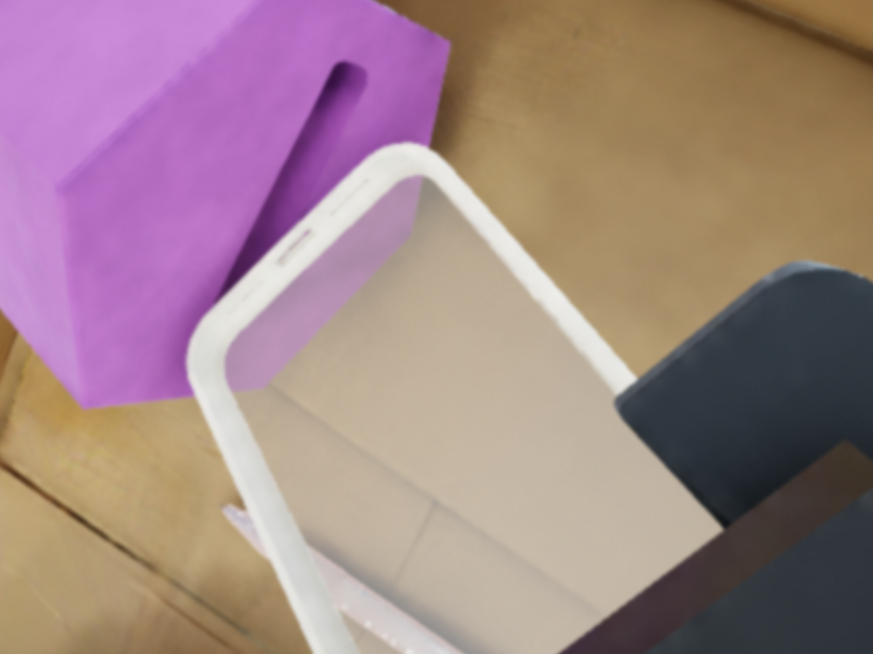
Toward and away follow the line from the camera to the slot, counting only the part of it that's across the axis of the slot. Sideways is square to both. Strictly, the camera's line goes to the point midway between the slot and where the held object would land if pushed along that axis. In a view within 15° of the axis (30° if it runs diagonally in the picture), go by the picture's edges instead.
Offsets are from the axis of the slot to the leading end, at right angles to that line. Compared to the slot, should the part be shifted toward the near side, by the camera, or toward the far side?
Toward the far side, 2.9 mm.
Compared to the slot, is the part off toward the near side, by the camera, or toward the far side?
Toward the near side, 2.9 mm.
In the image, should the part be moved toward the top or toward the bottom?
Top
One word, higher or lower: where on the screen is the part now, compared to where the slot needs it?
lower
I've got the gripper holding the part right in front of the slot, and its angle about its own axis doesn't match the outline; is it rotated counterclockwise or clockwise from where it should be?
It's rotated 13° clockwise from where it should be.
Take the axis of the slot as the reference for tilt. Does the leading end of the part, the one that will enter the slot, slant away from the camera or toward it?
away
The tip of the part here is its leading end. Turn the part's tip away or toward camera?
toward
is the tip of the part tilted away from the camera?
yes
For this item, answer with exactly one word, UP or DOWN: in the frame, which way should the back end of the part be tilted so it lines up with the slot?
UP
